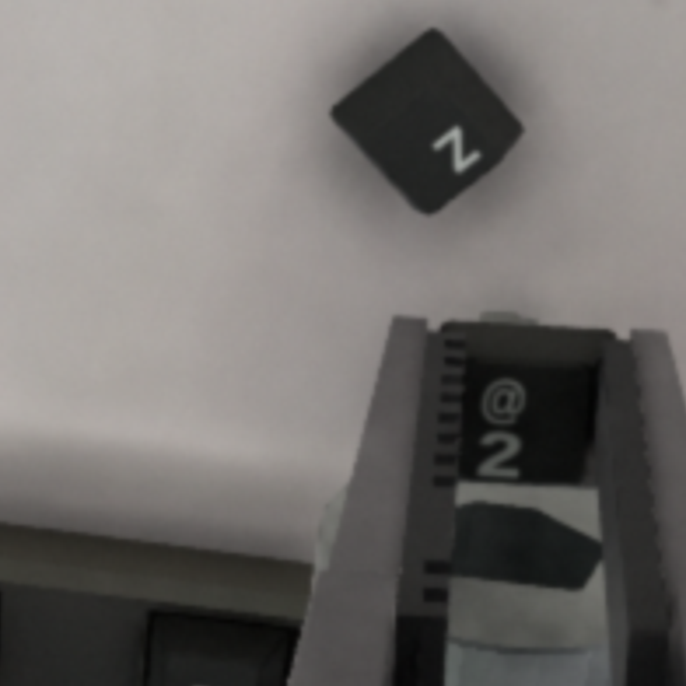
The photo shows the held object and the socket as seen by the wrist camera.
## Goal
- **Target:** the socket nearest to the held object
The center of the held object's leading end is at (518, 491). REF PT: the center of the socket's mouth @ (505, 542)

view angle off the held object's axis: 61°
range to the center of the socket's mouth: 21.3 cm
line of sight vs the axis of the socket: 59°
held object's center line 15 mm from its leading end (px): (527, 361)
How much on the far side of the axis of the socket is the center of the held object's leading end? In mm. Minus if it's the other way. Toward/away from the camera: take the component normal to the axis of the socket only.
-3.2
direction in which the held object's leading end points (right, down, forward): [-0.06, 0.93, 0.37]
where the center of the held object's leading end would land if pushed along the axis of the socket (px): (507, 558)
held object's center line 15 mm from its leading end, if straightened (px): (538, 363)
